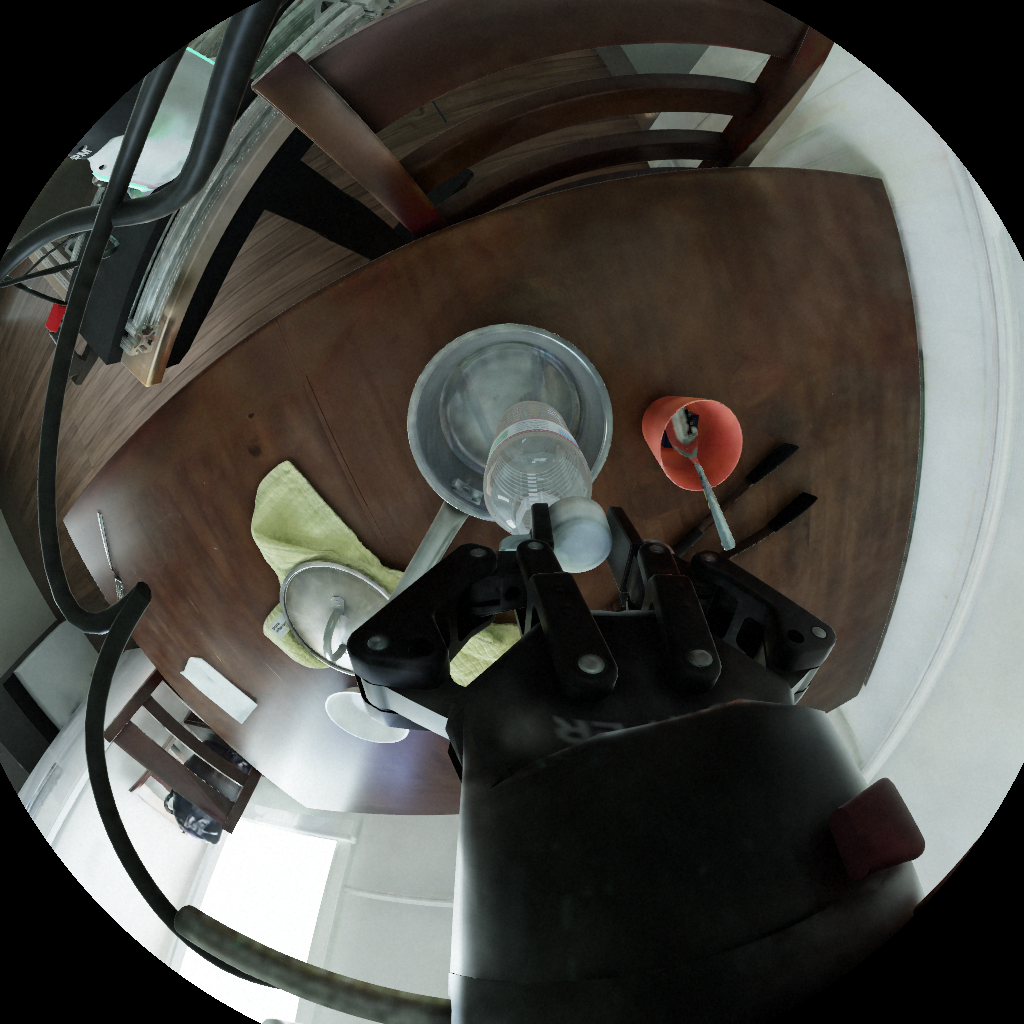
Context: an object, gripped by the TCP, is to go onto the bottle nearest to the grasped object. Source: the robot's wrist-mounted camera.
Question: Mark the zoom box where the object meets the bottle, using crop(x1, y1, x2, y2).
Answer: crop(490, 430, 660, 600)
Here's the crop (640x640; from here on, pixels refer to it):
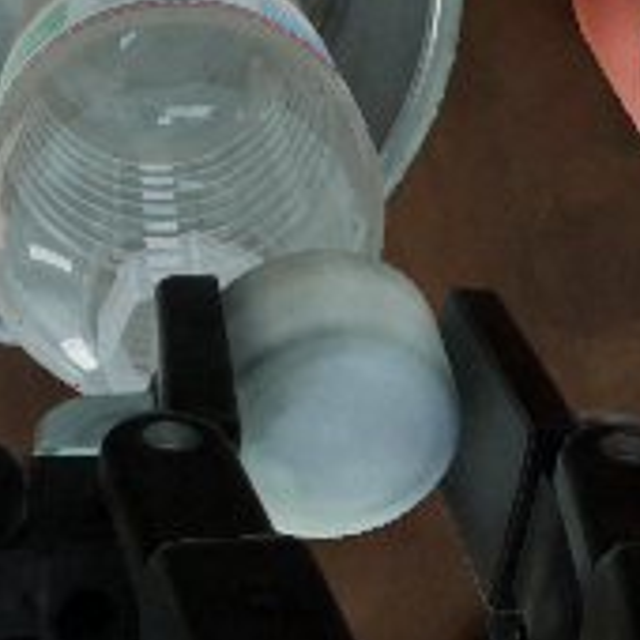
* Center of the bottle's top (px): [196, 359]
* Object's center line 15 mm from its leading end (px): [331, 431]
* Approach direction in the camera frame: [0.02, -0.42, 0.91]
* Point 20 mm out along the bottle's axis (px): [205, 439]
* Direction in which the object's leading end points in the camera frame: [0.00, -0.52, 0.85]
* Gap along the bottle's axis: 9 mm
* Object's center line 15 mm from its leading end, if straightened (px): [331, 418]
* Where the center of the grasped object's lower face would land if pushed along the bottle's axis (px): [305, 323]

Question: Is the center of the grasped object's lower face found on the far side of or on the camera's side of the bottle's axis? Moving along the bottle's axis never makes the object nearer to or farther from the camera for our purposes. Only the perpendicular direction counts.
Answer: Camera's side

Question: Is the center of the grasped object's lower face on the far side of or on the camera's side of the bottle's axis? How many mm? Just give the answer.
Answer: Camera's side, 2 mm

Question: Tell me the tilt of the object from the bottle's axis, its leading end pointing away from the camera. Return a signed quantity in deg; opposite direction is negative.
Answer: -7

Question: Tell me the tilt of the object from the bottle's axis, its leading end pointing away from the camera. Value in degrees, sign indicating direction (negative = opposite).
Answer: -7
